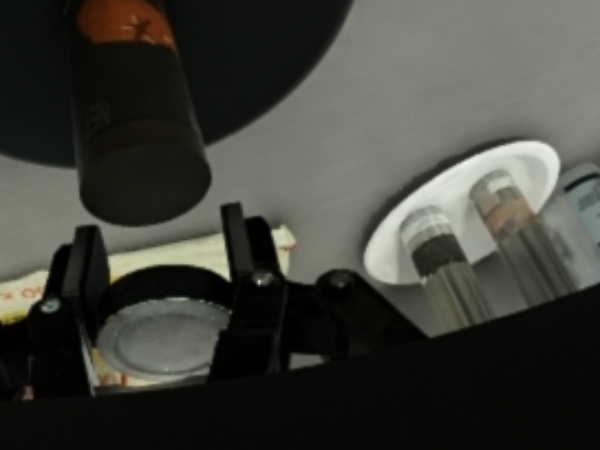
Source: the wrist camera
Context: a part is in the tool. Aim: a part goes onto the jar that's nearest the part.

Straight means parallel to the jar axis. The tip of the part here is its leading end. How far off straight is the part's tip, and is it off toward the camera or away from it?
10°, away from the camera
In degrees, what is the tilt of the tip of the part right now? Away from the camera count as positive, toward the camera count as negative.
+10°
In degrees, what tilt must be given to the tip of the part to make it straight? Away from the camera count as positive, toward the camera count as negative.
-10°
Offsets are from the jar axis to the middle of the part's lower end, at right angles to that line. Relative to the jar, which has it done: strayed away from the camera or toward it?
away
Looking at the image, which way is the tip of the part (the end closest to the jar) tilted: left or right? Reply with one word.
right
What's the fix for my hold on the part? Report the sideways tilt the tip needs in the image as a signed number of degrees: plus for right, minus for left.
-6°
